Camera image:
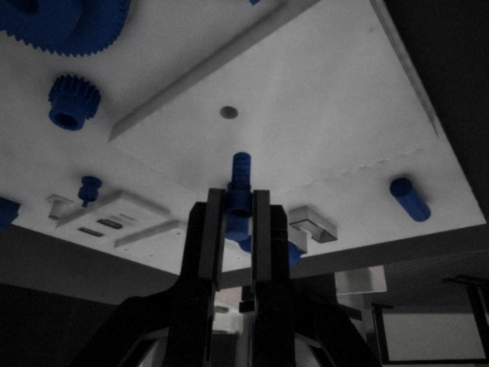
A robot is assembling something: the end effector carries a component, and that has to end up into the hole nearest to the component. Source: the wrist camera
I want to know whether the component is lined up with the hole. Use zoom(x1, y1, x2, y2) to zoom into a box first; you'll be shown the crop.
zoom(160, 50, 330, 220)
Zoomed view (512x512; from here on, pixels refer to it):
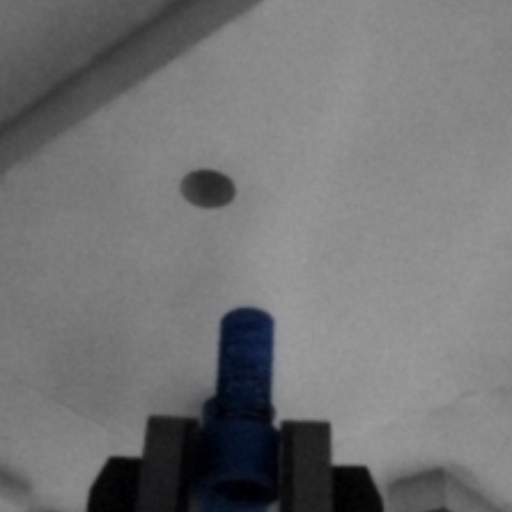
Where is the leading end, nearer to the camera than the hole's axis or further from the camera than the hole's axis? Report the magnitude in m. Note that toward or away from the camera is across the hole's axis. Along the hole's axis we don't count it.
further, 0.0019 m
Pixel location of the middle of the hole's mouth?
[207, 190]
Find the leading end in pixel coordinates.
[247, 321]
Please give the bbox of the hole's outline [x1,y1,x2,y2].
[180, 170, 234, 208]
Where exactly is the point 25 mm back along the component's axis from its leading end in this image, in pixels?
[237, 467]
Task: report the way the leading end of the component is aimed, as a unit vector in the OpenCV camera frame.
[0.05, -0.87, 0.50]
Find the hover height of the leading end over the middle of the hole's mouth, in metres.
0.0240 m
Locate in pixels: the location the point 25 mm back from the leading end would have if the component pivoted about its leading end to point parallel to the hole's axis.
[238, 466]
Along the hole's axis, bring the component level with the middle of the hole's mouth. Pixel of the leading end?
[255, 202]
